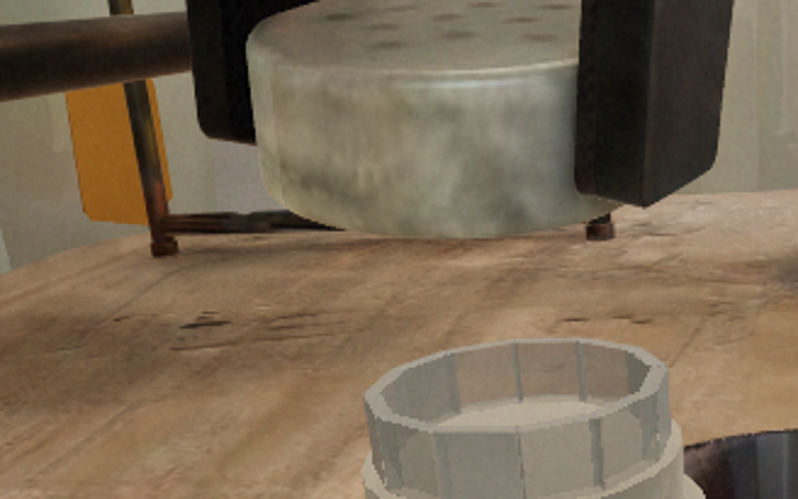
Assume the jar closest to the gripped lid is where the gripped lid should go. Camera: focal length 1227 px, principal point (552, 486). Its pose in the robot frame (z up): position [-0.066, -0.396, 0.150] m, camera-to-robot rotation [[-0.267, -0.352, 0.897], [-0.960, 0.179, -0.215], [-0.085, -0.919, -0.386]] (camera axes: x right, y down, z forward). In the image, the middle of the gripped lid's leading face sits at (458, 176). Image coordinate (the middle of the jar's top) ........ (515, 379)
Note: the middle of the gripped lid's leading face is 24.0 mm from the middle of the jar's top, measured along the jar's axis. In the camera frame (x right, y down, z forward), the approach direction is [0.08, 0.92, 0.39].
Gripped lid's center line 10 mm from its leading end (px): (454, 80)
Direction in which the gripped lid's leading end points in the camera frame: [-0.01, 0.85, 0.53]
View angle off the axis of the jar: 72 degrees
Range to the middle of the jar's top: 14.3 cm
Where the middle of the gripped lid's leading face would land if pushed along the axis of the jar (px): (482, 389)
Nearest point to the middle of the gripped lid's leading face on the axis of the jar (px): (494, 169)
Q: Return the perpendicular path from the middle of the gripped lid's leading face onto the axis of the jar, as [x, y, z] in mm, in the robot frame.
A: [1.6, -4.3, 0.0]
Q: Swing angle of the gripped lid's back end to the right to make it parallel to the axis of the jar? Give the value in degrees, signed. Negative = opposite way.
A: -5
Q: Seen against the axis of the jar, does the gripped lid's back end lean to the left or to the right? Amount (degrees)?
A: 5 degrees right
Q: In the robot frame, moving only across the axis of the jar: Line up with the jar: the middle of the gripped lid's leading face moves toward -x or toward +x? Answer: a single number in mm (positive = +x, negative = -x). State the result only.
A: 1.6
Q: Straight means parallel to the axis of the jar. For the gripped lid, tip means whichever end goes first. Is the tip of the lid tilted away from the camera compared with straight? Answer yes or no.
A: yes
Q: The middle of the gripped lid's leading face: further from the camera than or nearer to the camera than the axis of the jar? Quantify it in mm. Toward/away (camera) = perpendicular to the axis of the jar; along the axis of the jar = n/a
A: 2.5 mm nearer
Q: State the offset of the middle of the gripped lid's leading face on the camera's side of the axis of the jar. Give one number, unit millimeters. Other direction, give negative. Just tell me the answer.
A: 2.5
